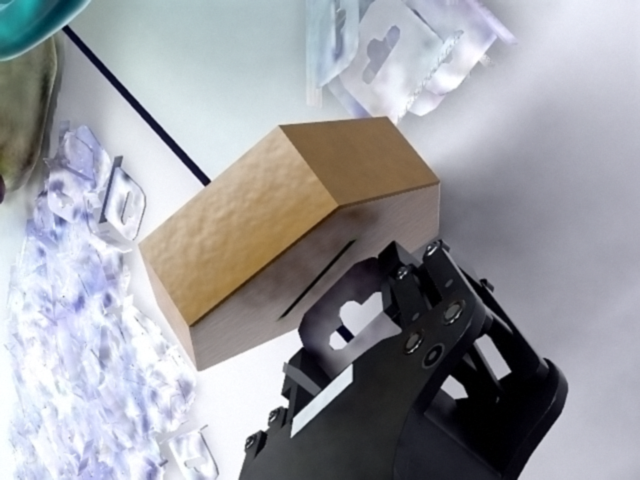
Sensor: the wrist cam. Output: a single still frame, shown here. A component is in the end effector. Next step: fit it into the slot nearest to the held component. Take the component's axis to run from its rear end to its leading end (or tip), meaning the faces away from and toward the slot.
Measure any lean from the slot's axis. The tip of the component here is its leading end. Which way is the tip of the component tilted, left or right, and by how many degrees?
Left, 5.9 degrees
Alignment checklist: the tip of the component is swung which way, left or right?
left
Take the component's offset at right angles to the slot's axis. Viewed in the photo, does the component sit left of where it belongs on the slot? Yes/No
No
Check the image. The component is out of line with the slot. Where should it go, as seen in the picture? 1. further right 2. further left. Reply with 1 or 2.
2
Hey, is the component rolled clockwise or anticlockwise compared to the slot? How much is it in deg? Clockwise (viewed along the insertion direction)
Clockwise, 20.2°
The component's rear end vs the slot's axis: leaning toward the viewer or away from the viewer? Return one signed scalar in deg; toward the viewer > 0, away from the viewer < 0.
-2.8
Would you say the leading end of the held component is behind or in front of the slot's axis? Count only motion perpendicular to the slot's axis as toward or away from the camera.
Behind
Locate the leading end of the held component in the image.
(329, 288)
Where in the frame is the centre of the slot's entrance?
(315, 281)
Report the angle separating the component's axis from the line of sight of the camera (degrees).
80.6°
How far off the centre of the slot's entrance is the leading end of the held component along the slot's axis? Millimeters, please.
3 mm
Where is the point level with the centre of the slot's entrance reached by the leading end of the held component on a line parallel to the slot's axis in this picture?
(324, 281)
